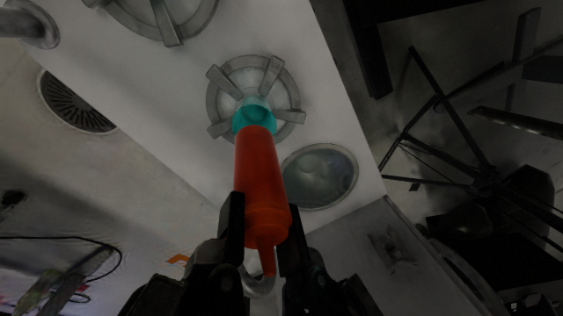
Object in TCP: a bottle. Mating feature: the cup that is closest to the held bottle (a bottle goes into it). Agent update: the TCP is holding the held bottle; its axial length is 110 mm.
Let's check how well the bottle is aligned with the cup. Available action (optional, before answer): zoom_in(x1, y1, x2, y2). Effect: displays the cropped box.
zoom_in(140, 86, 370, 316)
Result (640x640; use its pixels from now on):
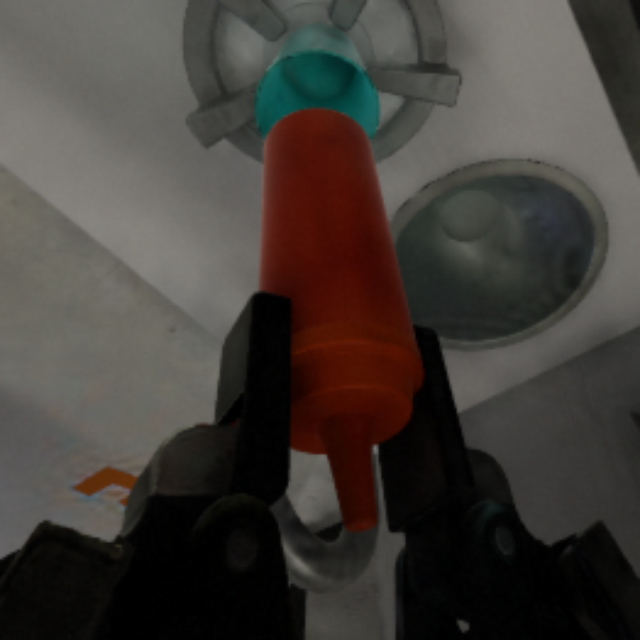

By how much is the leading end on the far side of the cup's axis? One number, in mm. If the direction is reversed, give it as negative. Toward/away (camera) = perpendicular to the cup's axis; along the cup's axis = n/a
-0.1
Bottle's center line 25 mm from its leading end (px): (318, 202)

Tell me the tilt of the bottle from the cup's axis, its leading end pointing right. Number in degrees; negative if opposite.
-1.6
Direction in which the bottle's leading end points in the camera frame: [-0.11, -0.68, 0.73]

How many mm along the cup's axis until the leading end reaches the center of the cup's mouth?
Hard to tell from this far: roughly 22 to 44 mm. A closer look would settle it.
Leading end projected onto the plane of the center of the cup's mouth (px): (319, 112)

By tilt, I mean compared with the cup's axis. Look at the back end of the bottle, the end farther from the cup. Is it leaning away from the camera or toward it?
Away
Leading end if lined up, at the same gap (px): (316, 151)
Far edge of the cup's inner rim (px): (315, 165)
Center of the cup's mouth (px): (317, 112)
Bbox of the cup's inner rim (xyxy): [257, 53, 376, 164]
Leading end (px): (318, 151)
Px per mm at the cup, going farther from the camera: 2.4
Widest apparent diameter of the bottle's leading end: 107 px
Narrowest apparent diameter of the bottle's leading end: 84 px
